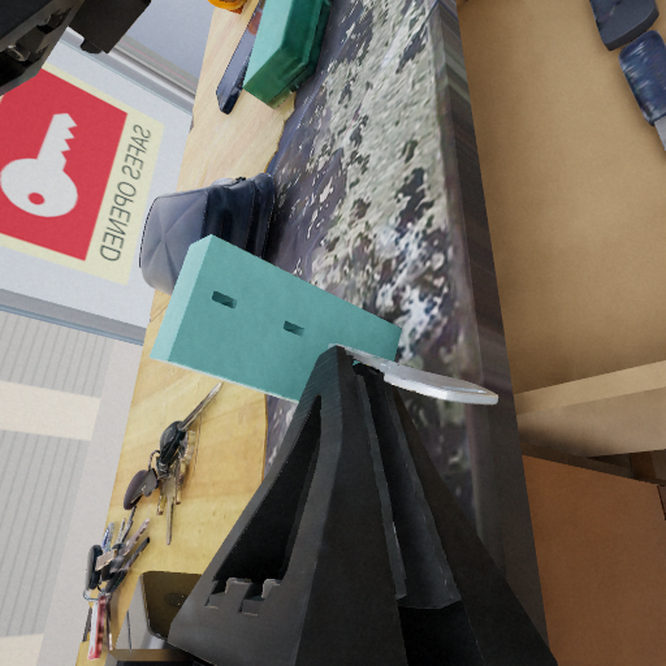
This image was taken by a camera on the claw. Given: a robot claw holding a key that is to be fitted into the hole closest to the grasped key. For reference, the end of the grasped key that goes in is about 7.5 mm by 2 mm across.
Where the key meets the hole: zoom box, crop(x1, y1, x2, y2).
crop(220, 270, 390, 440)
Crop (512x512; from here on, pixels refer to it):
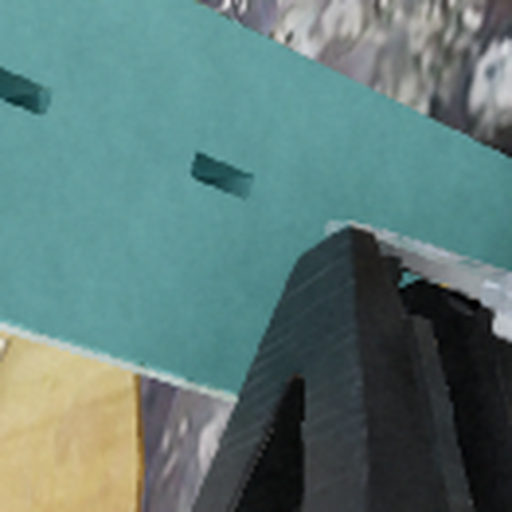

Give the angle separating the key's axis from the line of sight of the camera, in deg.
31

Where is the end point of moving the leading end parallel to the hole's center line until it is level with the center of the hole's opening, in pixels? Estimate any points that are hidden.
[219, 223]

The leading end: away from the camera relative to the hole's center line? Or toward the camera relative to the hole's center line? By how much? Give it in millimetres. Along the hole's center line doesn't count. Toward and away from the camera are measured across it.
0.5 mm toward

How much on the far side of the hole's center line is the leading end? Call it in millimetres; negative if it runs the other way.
-0.5

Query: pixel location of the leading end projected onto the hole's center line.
[338, 173]

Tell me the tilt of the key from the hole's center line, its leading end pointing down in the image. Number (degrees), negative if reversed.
-9

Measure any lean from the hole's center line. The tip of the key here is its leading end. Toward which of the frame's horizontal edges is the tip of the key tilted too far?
Toward the top edge

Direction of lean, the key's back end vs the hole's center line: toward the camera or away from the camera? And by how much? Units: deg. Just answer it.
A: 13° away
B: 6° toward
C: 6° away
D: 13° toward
B

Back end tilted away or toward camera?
toward

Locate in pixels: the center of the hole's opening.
[222, 176]

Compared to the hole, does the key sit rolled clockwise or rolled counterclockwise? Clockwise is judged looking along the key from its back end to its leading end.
Counterclockwise

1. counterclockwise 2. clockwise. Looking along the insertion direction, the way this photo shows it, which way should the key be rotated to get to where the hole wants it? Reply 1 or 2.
2

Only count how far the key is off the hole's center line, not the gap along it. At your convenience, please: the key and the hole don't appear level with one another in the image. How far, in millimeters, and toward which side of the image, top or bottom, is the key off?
Toward the bottom, 5.7 mm

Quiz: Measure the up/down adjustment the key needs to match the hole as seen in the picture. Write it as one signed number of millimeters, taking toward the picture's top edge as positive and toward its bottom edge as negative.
+5.7 mm

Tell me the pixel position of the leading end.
[335, 226]

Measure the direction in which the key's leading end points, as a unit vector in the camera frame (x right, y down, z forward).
[-0.48, -0.15, 0.86]

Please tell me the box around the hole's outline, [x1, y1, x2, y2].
[189, 151, 254, 201]
